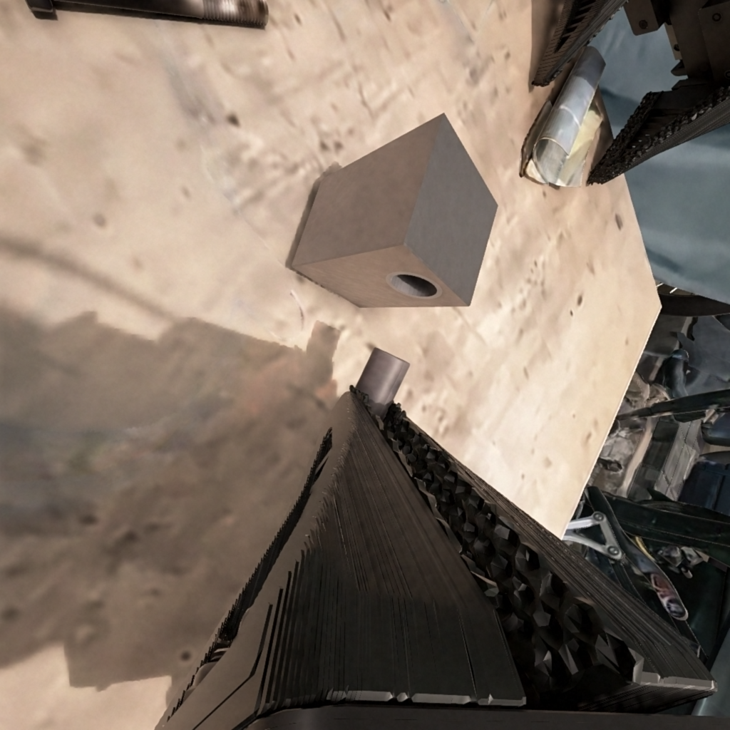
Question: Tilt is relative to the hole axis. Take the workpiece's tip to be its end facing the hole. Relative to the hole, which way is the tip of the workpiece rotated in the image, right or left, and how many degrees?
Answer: Right, 8.9 degrees
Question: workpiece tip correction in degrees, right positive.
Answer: -8.9
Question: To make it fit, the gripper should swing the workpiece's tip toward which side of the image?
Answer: Left
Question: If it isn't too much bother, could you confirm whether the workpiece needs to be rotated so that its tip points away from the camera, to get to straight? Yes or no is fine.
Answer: Yes
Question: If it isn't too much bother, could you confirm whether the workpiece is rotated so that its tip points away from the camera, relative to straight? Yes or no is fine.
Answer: No
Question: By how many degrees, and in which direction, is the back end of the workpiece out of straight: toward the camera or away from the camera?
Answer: 8.6°, away from the camera
